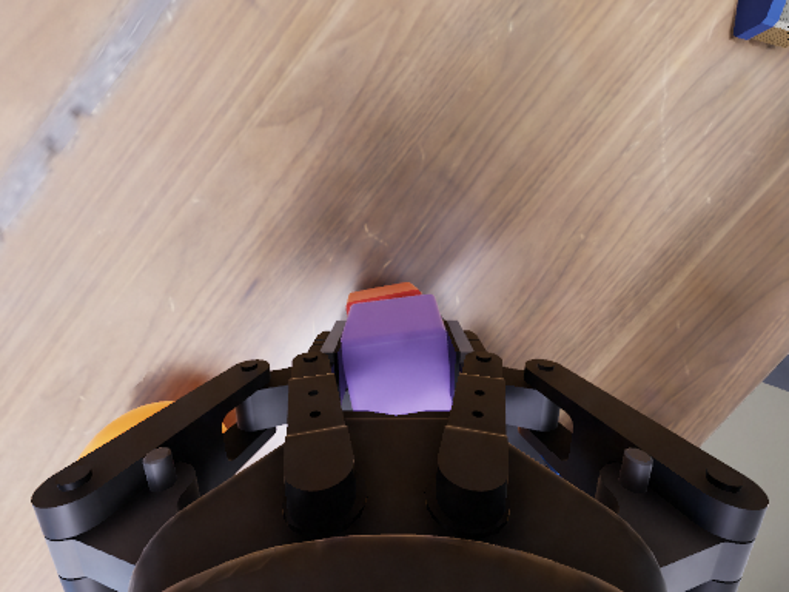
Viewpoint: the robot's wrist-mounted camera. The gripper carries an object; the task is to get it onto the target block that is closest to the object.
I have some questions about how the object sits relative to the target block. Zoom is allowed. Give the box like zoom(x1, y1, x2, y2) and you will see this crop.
zoom(270, 200, 460, 390)
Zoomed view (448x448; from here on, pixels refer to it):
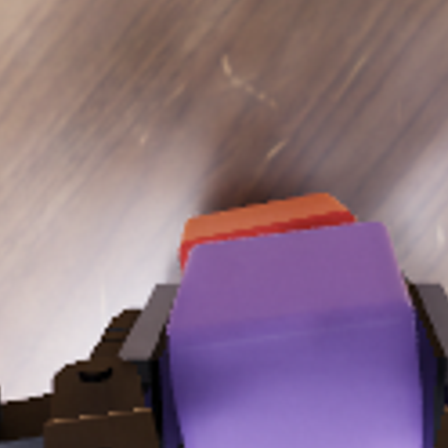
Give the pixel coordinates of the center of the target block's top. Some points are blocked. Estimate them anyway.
[282, 314]
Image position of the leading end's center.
[300, 317]
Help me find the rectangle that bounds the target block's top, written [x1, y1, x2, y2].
[177, 210, 382, 415]
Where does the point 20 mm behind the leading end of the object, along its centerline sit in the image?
[301, 365]
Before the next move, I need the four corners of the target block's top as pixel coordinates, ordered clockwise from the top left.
[177, 246], [352, 210], [382, 378], [213, 415]
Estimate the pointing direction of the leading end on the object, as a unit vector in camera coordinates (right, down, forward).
[0.00, -0.35, 0.94]
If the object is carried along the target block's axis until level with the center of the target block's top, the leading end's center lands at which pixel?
[295, 305]
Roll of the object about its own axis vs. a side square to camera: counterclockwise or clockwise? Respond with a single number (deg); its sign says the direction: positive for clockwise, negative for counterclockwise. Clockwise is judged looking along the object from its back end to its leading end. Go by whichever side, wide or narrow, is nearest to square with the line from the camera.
-7
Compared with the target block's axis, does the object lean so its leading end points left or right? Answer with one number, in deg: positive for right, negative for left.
+9
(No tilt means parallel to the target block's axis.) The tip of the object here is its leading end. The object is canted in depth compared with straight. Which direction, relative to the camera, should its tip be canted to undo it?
Away from the camera
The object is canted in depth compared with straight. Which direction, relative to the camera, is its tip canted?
Toward the camera
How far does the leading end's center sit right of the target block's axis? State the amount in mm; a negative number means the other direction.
+3.4
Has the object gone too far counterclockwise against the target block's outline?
No
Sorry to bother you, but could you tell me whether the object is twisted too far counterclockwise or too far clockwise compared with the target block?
Clockwise
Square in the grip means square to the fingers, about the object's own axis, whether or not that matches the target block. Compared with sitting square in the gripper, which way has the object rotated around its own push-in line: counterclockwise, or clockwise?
It has rotated counterclockwise, by 8 degrees.
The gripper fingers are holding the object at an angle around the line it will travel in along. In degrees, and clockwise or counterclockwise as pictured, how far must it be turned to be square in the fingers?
8 degrees, clockwise
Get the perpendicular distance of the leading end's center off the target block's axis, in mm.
3.6
